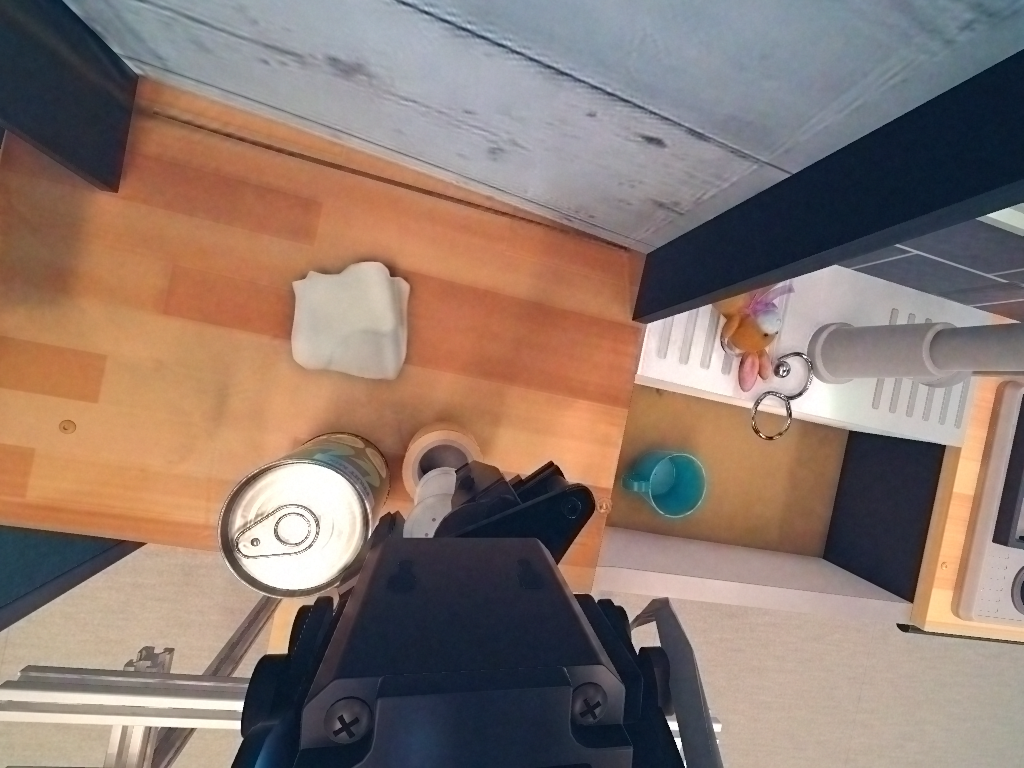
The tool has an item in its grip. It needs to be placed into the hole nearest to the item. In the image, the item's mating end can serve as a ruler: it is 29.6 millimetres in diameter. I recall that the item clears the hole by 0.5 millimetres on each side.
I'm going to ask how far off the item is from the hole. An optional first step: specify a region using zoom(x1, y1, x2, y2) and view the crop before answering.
zoom(390, 420, 510, 540)
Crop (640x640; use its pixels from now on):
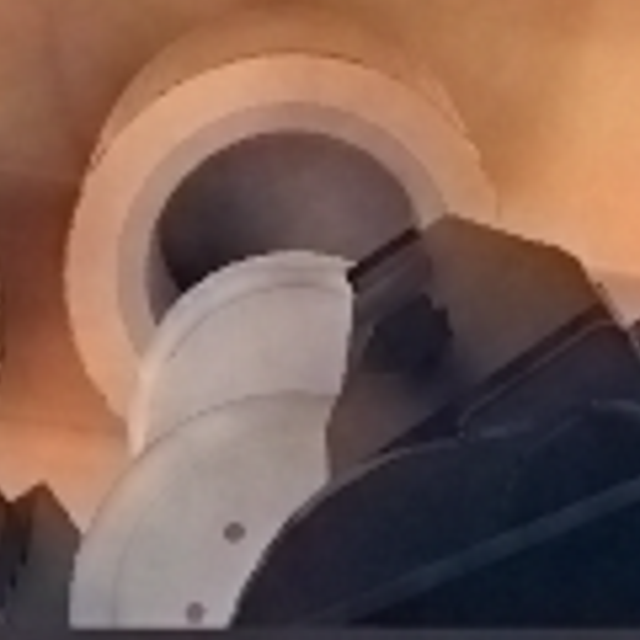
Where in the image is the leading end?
(290, 404)
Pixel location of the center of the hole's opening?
(288, 268)
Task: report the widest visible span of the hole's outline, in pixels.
286
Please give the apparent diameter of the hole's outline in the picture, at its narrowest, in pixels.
271
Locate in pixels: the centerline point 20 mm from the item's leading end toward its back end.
(288, 469)
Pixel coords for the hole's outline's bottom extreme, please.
(289, 406)
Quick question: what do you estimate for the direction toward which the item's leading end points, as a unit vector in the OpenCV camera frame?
[-0.16, -0.01, 0.99]
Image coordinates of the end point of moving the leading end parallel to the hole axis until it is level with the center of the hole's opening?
(286, 318)
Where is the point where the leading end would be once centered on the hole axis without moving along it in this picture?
(291, 347)
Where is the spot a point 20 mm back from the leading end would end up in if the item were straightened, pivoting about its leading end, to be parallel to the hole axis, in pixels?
(293, 476)
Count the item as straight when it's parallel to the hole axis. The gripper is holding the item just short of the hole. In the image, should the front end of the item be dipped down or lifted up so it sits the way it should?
up
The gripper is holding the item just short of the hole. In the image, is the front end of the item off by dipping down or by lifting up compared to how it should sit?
down
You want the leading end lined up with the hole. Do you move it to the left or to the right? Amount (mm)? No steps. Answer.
0.2 mm right
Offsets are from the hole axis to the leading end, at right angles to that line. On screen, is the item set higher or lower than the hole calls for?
lower
